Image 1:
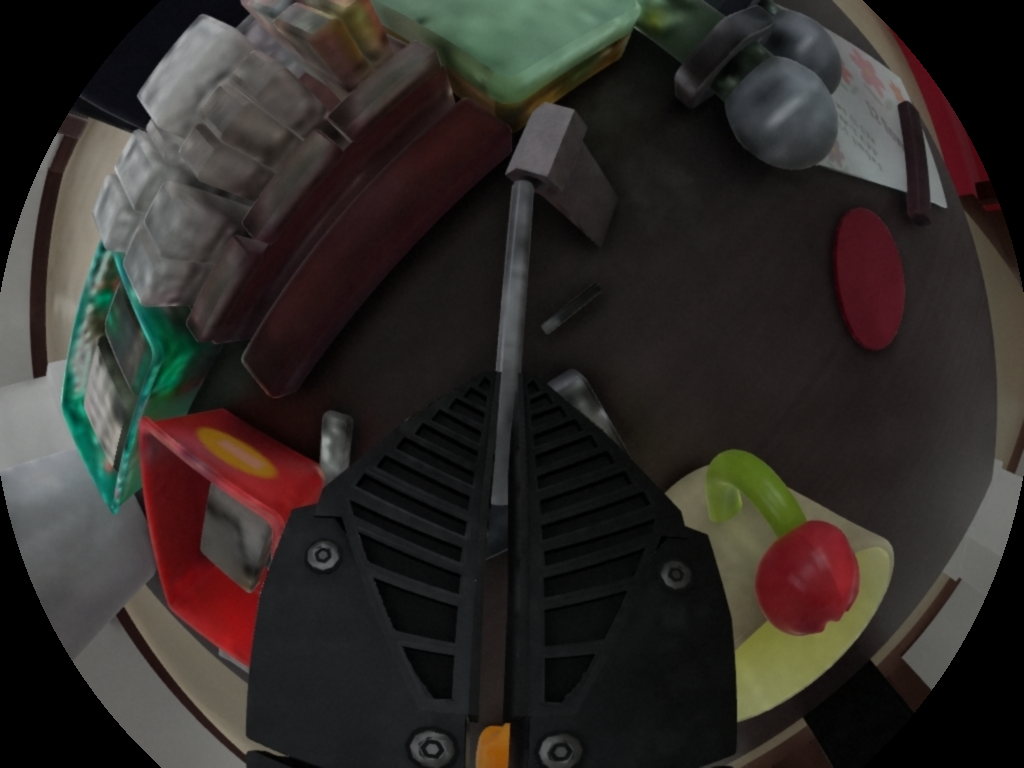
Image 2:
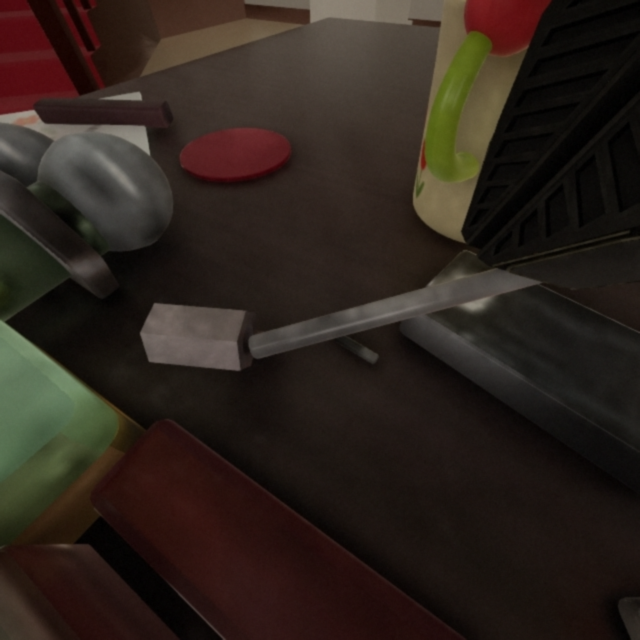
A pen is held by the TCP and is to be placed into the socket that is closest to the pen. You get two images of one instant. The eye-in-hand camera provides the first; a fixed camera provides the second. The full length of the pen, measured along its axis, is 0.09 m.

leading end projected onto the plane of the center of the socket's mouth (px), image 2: [245, 347]
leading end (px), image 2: [252, 347]
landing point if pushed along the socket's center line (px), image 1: [525, 180]
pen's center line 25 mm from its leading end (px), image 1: [517, 259]
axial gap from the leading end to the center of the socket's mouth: 1.8 mm
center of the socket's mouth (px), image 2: [248, 339]
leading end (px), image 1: [523, 184]
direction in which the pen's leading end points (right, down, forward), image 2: [-0.96, 0.26, 0.09]

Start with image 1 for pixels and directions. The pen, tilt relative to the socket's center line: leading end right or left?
left

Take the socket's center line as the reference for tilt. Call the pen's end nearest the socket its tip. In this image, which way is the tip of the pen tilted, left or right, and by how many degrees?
Left, 14 degrees
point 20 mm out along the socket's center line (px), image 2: [320, 346]

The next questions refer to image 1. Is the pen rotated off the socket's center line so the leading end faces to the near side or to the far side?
far side

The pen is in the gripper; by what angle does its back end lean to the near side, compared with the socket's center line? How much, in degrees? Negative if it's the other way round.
15
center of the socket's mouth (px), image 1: [533, 183]
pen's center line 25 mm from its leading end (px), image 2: [341, 323]
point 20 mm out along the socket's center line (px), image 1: [510, 242]
